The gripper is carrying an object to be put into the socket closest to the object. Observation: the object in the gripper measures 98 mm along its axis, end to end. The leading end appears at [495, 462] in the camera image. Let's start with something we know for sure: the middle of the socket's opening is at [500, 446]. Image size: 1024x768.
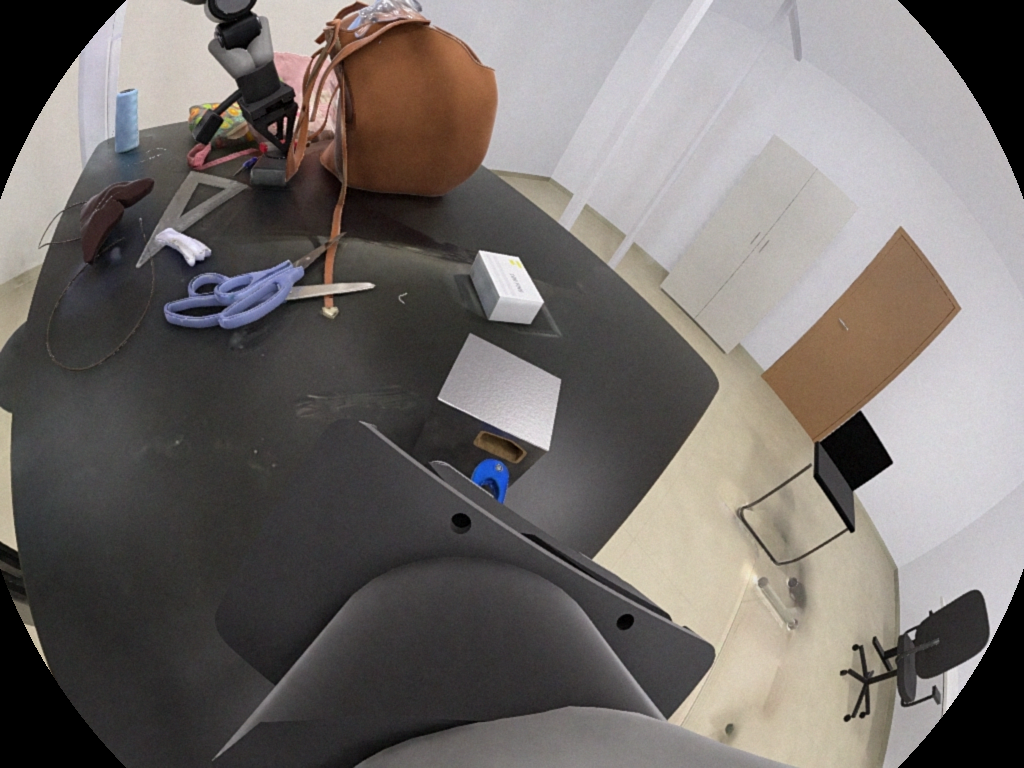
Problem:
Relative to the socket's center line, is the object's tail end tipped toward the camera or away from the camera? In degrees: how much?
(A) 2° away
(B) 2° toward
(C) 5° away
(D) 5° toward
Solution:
C
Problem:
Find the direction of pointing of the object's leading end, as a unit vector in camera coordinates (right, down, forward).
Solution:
[0.23, -0.72, 0.66]
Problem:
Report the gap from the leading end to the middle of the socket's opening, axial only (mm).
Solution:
10.6 mm
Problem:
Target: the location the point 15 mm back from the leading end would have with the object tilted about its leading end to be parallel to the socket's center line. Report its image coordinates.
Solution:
[488, 487]
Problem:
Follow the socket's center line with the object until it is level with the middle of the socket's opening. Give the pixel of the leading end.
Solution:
[500, 446]
